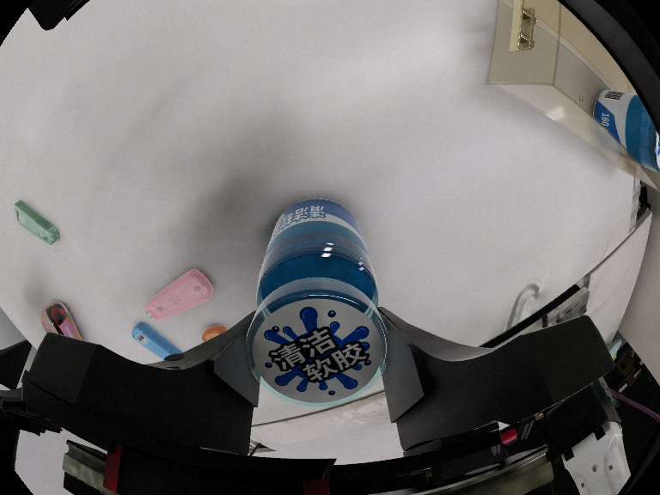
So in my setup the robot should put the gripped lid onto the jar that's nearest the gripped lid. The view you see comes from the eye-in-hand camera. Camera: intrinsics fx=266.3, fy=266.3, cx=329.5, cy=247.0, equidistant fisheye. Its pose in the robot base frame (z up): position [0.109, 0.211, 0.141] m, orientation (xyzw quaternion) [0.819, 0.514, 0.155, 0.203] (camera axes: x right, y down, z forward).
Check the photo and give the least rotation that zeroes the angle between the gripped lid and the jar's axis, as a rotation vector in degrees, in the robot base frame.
[8, 16, 0]
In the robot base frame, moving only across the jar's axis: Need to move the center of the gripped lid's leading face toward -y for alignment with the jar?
no
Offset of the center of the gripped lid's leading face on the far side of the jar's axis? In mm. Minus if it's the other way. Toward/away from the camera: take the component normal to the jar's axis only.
9.8
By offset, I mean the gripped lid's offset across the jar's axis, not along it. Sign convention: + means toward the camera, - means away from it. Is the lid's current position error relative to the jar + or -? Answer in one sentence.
The error is -.
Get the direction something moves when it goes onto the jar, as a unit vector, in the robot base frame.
[0.00, 0.00, -1.00]
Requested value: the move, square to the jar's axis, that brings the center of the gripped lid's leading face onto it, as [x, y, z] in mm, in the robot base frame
[-8.6, 4.7, 0.0]
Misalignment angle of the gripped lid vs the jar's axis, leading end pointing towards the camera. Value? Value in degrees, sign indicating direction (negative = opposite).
-17.4
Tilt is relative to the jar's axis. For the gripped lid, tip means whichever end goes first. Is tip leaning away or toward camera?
away
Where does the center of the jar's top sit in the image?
(317, 306)
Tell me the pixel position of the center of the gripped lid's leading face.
(317, 339)
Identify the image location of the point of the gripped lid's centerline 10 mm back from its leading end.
(317, 350)
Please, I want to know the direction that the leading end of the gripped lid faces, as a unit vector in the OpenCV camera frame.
[-0.05, -0.21, 0.98]
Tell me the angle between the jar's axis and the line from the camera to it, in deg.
42.1
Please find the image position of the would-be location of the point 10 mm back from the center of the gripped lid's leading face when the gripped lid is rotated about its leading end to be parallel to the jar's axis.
(317, 355)
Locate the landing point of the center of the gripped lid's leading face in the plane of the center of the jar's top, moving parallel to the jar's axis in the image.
(317, 319)
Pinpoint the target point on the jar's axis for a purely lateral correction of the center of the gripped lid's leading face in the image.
(318, 326)
